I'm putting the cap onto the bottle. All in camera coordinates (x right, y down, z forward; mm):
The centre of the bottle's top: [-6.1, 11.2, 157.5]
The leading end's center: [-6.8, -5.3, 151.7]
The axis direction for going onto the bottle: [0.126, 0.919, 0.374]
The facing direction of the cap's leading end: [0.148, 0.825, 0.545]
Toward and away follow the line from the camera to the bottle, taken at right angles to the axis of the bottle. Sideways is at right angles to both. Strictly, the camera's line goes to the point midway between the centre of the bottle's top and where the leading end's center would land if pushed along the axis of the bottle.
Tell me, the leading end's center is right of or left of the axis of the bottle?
right
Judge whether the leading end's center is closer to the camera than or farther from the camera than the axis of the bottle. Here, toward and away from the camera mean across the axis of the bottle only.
farther
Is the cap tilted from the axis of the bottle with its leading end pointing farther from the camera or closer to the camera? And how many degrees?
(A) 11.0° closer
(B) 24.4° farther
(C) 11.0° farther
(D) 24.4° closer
C
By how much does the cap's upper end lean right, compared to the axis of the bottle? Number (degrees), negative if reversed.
-2.5
